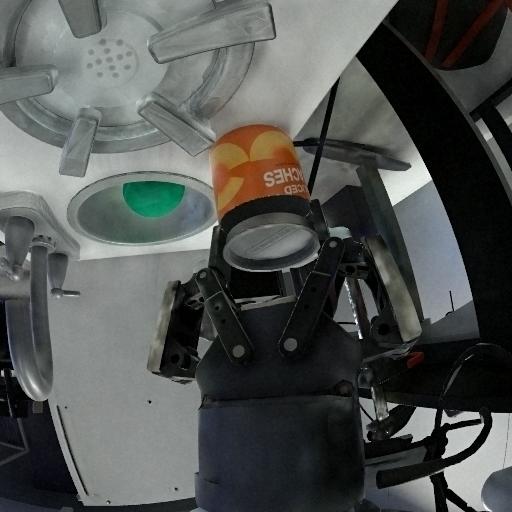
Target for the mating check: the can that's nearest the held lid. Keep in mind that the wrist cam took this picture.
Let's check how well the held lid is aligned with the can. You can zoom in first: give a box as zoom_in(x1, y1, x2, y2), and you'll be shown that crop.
zoom_in(160, 140, 350, 330)
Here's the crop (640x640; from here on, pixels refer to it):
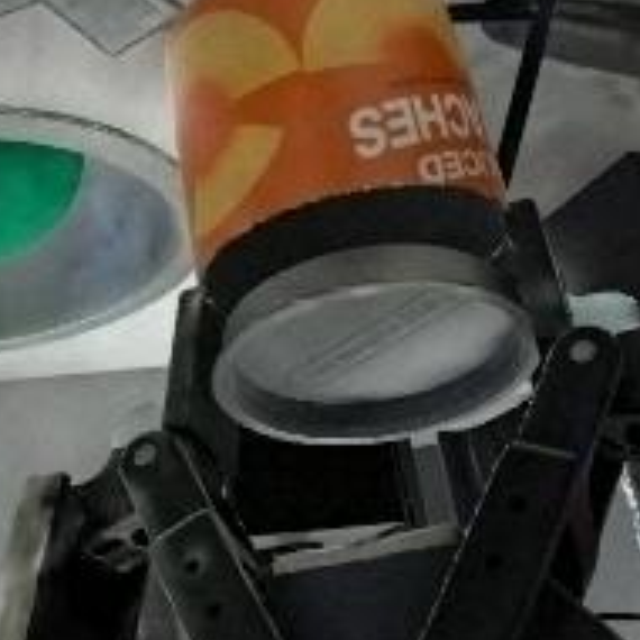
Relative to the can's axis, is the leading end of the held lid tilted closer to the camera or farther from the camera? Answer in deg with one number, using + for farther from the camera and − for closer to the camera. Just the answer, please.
13
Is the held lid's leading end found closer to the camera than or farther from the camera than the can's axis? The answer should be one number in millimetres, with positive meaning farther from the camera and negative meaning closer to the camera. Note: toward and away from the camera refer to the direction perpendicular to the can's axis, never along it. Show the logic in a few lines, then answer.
Leading end at [373, 334], can at [358, 261]
Gap along the axis ≈ 13.8 mm
Pushed straight in, it lands at [359, 272]
Its miss has a component of 10.9 px farther from the camera
Scale that way ≈ 1.81 px/mm
Offset = 10.9 / 1.81 = 6.0 mm
Answer: 6.0
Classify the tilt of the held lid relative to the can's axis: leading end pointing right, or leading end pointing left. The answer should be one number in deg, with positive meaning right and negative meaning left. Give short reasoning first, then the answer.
Leading end at [373, 334]
10 mm back along its center line: [379, 378]
If it were straight, that would be at [383, 381]
The difference has a component of 2.7 px left
At about 5.08 px/mm, that's 2.7 / 5.08 = 0.5 mm
Its rear end leans asin(0.5 / 10) = 3° that way, so its leading end points right
Answer: 3
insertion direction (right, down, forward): [-0.19, -0.95, 0.24]
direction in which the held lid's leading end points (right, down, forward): [-0.11, -0.89, 0.45]
